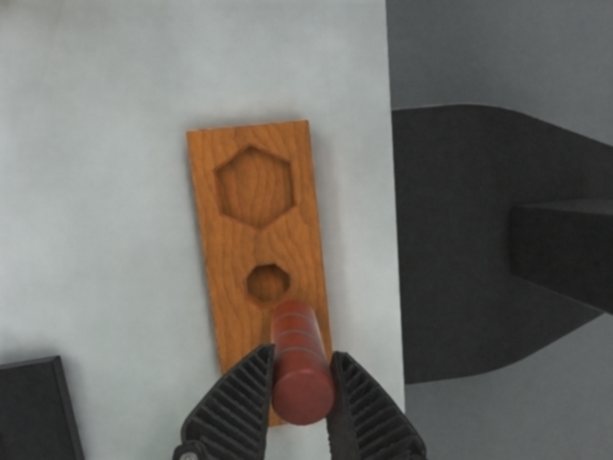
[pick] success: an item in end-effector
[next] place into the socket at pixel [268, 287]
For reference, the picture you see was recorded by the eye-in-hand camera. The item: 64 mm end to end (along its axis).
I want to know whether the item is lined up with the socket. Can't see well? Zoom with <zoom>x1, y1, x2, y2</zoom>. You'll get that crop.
<zoom>190, 240, 380, 430</zoom>
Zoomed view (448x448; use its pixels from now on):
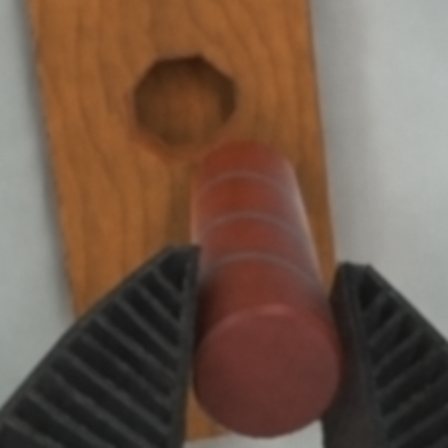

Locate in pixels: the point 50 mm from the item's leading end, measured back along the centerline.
[261, 321]

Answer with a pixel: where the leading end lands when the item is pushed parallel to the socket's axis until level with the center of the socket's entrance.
[241, 168]

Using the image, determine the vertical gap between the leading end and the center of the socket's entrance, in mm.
12.6 mm

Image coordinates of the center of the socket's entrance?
[184, 110]

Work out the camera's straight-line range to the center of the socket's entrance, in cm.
20.5 cm

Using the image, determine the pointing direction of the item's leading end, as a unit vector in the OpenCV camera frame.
[-0.10, -0.21, 0.97]

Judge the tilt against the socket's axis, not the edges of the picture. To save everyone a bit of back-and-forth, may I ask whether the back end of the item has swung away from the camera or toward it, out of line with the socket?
Away

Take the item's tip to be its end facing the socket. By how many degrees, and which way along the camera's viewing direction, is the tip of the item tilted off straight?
6° toward the camera

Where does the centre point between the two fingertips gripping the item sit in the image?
[259, 304]

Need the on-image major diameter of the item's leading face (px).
105 px

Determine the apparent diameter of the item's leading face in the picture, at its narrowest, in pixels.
96 px

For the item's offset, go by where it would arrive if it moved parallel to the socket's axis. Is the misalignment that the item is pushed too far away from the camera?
Yes

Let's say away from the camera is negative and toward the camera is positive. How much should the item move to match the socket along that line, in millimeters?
+15.5 mm

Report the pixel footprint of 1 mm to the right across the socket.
4.2

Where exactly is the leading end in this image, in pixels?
[243, 187]

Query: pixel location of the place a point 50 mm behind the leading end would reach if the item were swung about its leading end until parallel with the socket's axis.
[260, 295]
